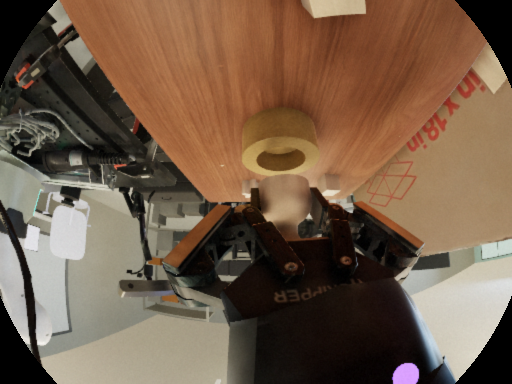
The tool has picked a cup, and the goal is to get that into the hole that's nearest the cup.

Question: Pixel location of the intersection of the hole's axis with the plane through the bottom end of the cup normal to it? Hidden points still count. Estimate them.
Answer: (283, 189)
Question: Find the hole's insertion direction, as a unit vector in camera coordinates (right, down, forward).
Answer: [-0.01, -0.94, 0.34]
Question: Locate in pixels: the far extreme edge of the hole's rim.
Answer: (281, 171)
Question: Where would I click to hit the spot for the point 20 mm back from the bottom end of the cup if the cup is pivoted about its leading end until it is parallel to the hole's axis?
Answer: (284, 206)
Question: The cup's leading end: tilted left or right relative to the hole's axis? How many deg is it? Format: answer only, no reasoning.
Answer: 0°
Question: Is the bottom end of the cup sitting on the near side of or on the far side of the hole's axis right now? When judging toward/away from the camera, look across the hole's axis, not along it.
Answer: Near side
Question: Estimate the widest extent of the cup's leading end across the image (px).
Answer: 51 px
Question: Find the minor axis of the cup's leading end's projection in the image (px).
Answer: 19 px
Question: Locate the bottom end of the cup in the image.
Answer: (283, 184)
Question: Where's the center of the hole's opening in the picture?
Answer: (281, 160)
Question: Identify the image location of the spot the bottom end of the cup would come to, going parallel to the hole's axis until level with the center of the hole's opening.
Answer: (281, 154)
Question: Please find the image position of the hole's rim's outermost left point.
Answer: (256, 162)
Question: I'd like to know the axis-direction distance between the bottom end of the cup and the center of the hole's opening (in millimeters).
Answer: 32.2 mm
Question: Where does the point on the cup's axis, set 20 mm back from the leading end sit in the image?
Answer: (284, 206)
